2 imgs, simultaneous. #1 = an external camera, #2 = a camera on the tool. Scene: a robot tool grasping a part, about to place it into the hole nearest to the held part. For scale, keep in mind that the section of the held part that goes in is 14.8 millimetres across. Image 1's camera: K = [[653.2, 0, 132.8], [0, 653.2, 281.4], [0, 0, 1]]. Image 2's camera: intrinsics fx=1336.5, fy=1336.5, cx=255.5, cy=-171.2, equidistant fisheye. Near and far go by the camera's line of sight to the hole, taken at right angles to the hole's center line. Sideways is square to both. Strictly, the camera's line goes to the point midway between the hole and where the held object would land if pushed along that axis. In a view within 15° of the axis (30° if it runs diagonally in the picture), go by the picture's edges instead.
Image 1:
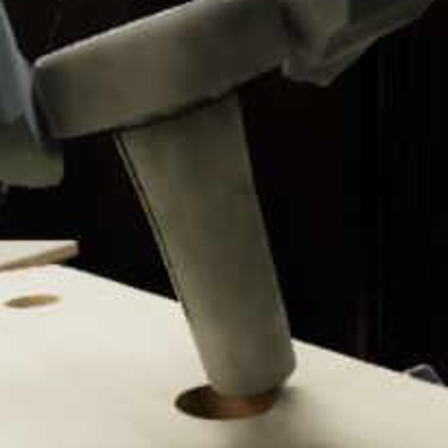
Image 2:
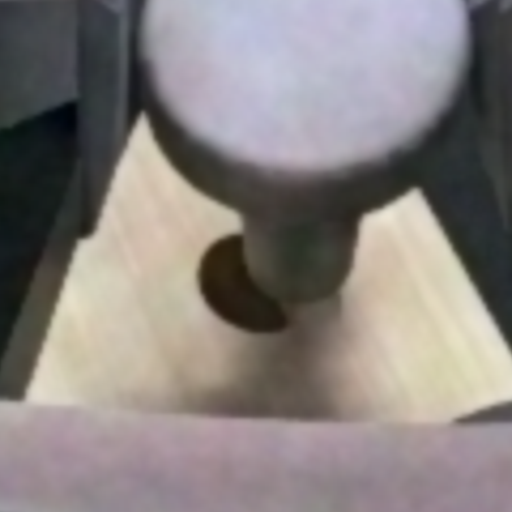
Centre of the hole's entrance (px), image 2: (255, 281)
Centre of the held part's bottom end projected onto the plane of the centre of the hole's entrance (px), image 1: (253, 391)
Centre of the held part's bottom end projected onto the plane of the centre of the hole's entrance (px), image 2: (293, 268)
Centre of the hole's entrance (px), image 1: (224, 400)
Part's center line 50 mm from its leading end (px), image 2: (304, 54)
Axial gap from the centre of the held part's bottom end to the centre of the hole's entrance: 3.3 mm
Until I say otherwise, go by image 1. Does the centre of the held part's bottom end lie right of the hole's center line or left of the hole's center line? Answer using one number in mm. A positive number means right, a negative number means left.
+4.5
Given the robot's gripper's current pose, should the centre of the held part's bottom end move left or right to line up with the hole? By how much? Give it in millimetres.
Left, 4.5 mm
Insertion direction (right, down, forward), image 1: [0.07, 0.98, 0.19]
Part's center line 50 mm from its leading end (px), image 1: (158, 60)
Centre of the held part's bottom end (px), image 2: (299, 256)
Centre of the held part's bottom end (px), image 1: (252, 371)
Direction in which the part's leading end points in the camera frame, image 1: [0.32, 0.89, 0.32]
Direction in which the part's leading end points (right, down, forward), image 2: [0.02, 0.68, 0.74]
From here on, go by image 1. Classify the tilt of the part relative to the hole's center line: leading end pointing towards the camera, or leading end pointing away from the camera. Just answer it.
Away
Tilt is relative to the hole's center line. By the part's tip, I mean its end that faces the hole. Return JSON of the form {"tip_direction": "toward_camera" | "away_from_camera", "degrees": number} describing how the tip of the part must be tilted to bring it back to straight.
{"tip_direction": "toward_camera", "degrees": 11}
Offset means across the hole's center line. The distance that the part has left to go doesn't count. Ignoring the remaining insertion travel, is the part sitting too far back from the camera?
Yes.
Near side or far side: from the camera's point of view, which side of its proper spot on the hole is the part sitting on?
Far side
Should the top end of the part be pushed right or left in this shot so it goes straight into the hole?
Right.
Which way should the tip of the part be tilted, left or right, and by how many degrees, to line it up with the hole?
Left, 13 degrees
